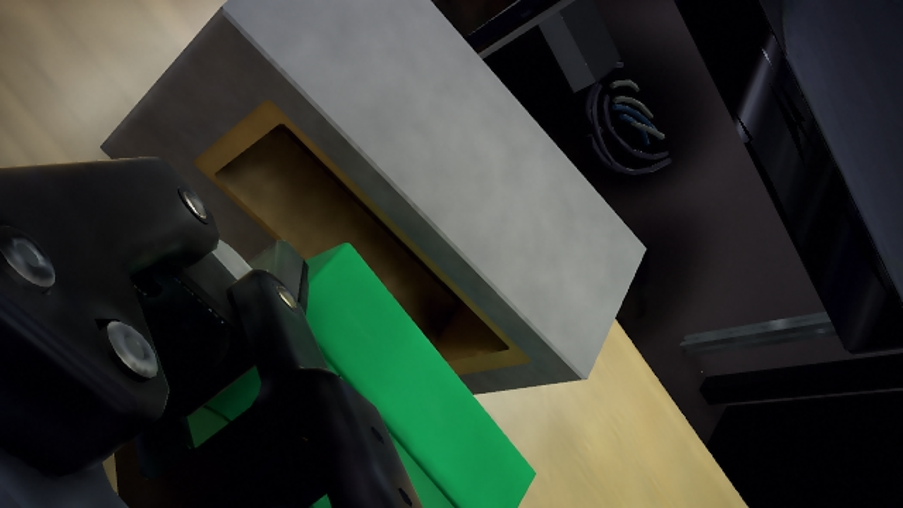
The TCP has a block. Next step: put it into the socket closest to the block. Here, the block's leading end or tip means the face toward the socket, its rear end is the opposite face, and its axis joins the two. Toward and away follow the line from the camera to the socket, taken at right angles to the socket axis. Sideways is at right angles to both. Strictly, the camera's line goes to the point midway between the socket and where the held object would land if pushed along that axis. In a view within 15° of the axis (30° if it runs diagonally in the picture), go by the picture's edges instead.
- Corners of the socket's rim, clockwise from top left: (212, 174), (281, 121), (511, 349), (420, 366)
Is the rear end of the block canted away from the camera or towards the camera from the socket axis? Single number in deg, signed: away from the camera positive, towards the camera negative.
-6
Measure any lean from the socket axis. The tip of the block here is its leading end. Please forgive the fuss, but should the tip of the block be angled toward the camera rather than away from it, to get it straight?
Yes
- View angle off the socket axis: 61°
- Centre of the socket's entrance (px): (360, 260)
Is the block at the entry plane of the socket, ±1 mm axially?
No
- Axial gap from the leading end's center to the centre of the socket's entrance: 13 mm
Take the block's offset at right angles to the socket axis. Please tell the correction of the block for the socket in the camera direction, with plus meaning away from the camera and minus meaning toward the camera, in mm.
-8 mm
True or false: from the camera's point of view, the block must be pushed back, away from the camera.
False
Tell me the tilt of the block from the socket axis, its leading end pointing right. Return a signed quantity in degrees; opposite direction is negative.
5
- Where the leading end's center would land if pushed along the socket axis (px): (428, 328)
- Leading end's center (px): (400, 374)
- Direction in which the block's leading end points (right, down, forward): [0.49, -0.60, 0.63]
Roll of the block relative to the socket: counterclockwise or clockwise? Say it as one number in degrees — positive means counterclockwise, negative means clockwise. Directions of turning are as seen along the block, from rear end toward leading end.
-1
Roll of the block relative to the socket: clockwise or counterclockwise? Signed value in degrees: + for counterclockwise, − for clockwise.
-1
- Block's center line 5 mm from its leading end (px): (387, 391)
